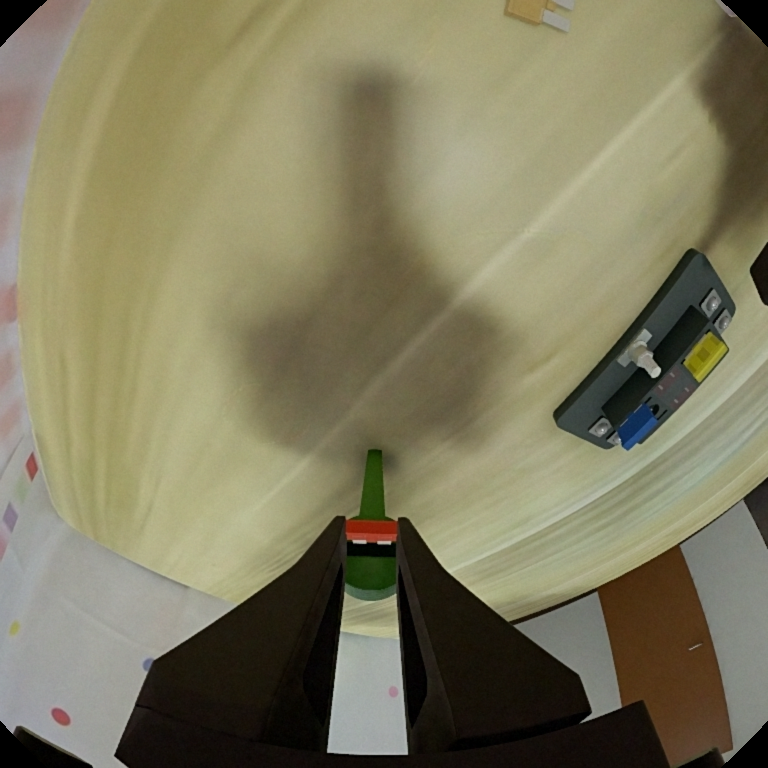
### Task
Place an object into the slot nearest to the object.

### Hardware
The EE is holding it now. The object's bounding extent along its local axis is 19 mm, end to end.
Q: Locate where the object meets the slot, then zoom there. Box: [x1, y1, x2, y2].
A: [320, 480, 430, 590]
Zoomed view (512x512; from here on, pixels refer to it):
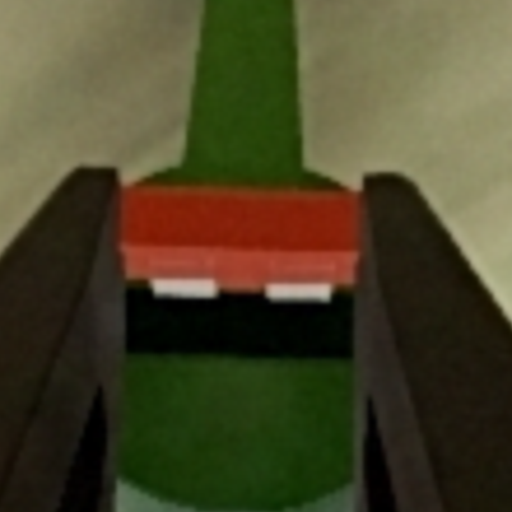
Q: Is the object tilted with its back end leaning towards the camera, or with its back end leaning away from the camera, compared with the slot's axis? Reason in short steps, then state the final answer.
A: If it were straight, the object would be seen about 25° from end-on
It's seen about 16° from end-on
Its back end leans 25 - 16 = 9° towards the camera, so its leading end points away from the camera
So: Towards
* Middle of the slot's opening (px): [237, 324]
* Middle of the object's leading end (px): [241, 294]
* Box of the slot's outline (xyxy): [111, 288, 361, 358]
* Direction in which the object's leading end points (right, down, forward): [-0.02, 0.66, 0.75]
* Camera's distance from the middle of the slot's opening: 13.6 cm
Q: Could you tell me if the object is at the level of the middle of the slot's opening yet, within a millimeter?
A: No
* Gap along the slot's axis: 6.3 mm
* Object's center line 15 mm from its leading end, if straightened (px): [240, 204]
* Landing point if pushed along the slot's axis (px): [242, 327]
